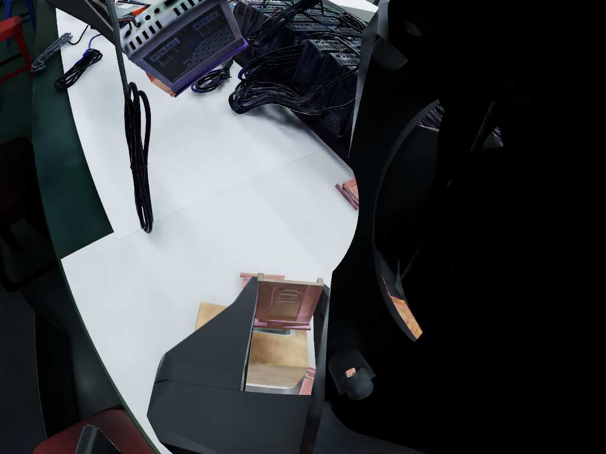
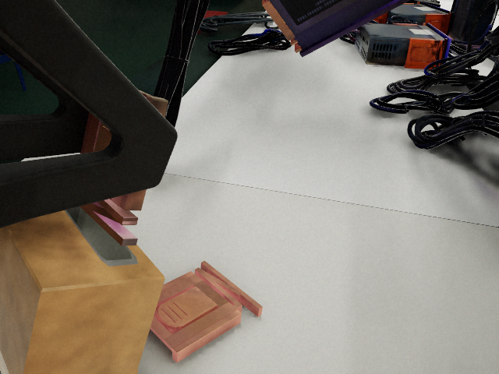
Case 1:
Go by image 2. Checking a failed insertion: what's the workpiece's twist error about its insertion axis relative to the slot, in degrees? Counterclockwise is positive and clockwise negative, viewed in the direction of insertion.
2°
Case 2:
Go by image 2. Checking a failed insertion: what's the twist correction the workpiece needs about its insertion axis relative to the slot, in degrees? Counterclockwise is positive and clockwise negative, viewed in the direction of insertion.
-2°
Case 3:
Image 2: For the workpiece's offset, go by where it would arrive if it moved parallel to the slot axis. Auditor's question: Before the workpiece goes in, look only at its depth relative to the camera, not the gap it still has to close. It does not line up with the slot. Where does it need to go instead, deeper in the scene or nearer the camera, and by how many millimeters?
Deeper in the scene, 11.1 mm
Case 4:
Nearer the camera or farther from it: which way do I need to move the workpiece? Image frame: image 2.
Farther from it.
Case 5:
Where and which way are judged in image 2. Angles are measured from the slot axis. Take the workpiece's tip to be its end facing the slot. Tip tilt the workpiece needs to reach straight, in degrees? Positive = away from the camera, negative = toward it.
+5°
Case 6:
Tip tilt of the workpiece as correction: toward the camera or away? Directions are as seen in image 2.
As correction, the tip should be tilted 5° away from the camera.
